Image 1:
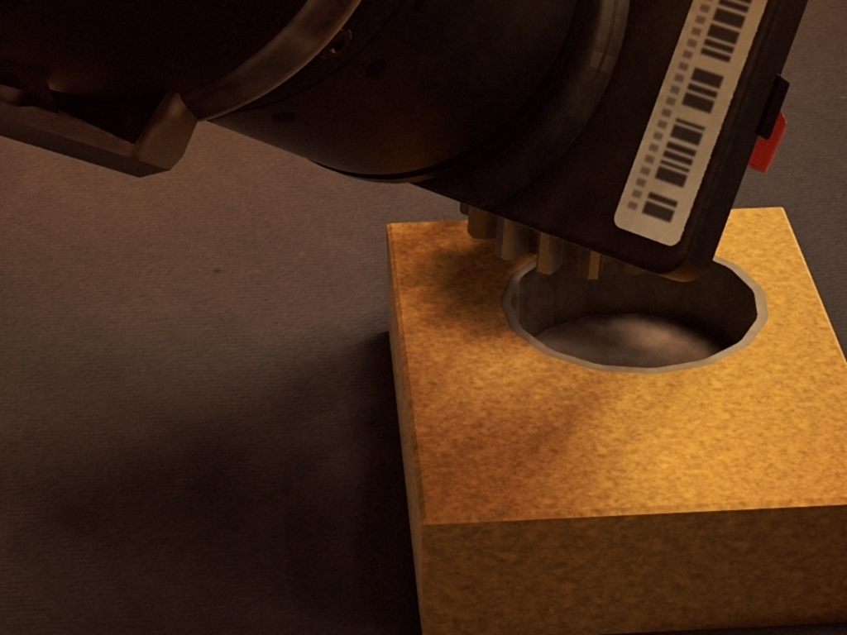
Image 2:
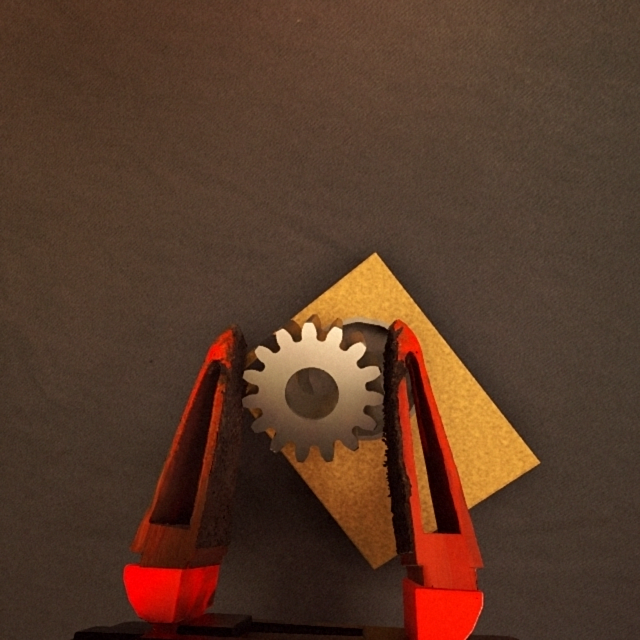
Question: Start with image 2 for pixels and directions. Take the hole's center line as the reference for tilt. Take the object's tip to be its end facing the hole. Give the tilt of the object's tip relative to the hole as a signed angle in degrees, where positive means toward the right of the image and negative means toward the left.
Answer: -4°
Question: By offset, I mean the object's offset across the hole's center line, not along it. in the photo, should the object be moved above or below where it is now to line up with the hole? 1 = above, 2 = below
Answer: 2
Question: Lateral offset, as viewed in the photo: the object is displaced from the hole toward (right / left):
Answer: Left
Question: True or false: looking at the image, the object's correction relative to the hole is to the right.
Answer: True
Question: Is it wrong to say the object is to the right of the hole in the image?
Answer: Yes
